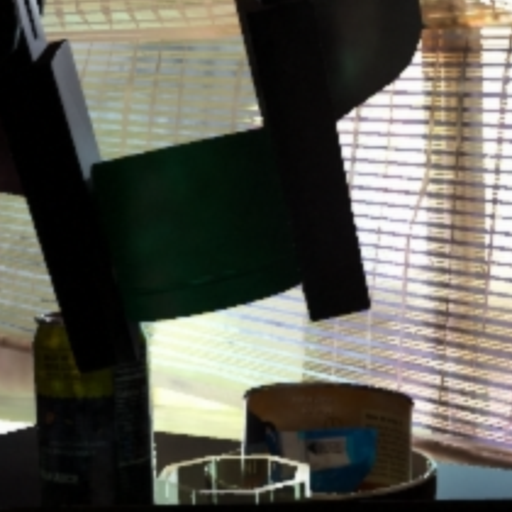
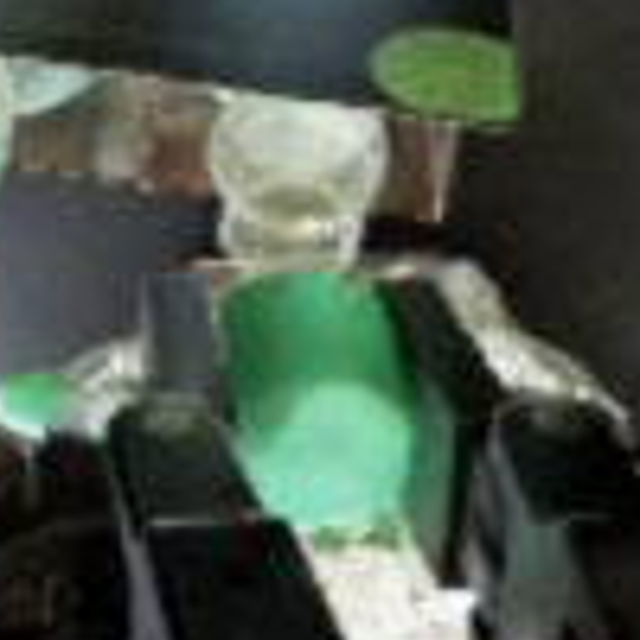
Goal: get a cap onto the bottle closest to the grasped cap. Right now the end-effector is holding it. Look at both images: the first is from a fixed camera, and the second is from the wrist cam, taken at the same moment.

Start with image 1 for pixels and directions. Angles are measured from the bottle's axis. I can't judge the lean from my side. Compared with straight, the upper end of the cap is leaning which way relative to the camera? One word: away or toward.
toward

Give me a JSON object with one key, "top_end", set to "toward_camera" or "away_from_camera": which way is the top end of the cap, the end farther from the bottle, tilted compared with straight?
{"top_end": "toward_camera"}

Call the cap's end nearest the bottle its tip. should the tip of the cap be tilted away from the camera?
no

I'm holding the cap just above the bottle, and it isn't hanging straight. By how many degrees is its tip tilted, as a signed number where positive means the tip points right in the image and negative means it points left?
10°

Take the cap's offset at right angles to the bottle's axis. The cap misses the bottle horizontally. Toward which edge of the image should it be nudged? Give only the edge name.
right

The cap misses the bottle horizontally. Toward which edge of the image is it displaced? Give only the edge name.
left
